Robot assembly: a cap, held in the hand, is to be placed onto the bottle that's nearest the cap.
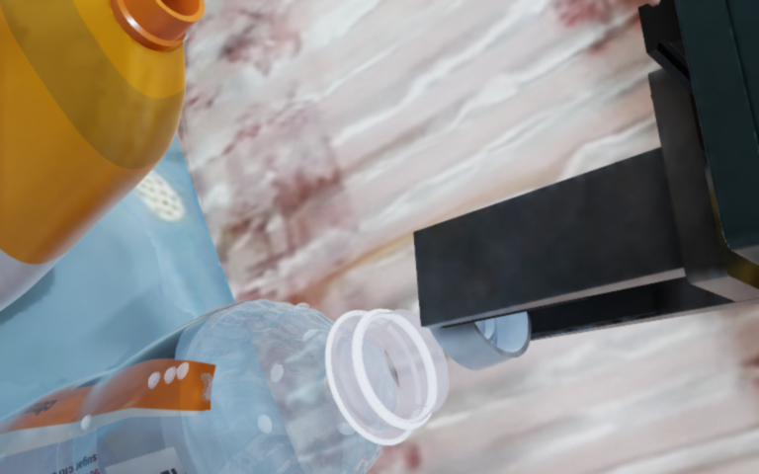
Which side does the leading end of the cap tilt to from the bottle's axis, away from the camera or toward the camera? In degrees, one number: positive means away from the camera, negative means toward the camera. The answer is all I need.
1

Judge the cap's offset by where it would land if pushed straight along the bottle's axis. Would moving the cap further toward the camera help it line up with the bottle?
Yes

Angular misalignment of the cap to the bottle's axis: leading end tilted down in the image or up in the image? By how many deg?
0°

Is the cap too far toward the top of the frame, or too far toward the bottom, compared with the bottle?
Too far toward the top

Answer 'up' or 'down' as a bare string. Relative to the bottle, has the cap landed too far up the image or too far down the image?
up

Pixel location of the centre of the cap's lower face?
[457, 310]

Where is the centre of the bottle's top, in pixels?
[415, 359]

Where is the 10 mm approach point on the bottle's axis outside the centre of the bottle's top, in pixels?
[443, 348]

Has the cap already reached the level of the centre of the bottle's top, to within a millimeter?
no

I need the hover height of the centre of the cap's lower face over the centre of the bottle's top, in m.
0.0174 m

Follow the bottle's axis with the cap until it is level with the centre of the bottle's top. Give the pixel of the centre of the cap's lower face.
[407, 331]
